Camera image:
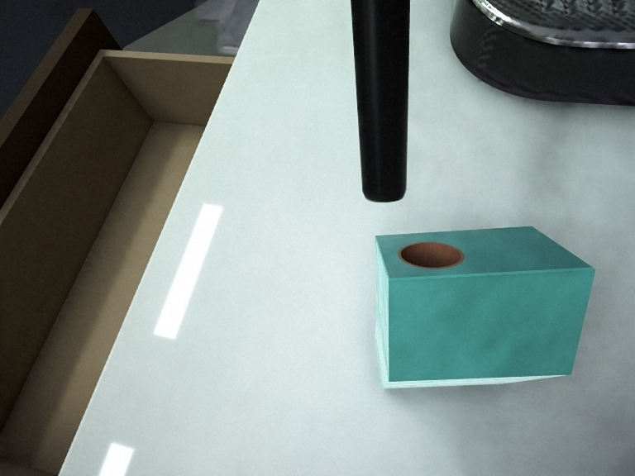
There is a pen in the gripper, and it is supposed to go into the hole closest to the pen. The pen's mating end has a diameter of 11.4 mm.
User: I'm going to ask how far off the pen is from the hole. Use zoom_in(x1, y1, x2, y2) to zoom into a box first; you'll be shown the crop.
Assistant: zoom_in(230, 70, 530, 370)
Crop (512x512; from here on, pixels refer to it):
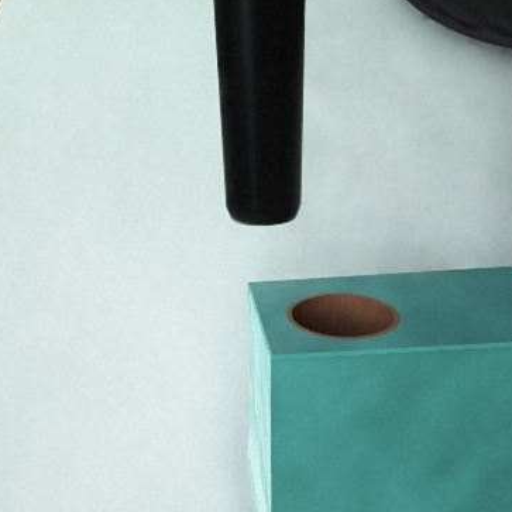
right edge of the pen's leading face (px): (298, 222)
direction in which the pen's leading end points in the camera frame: [0.09, 0.93, 0.36]
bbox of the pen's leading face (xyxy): [230, 214, 297, 233]
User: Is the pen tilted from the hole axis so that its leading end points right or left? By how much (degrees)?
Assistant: 0.8° right
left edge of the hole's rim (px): (291, 313)
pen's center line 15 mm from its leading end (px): (261, 120)
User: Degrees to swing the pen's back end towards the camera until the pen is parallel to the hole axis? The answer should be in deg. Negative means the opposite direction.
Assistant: 1.0
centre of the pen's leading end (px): (263, 223)
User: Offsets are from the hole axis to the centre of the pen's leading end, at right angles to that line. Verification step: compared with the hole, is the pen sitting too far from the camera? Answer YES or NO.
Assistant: NO
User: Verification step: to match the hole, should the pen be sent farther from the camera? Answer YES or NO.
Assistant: YES
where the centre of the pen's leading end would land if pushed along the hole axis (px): (264, 324)
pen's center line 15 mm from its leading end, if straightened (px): (262, 120)
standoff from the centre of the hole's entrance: 1.68 cm
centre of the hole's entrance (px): (341, 314)
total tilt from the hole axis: 1.3°
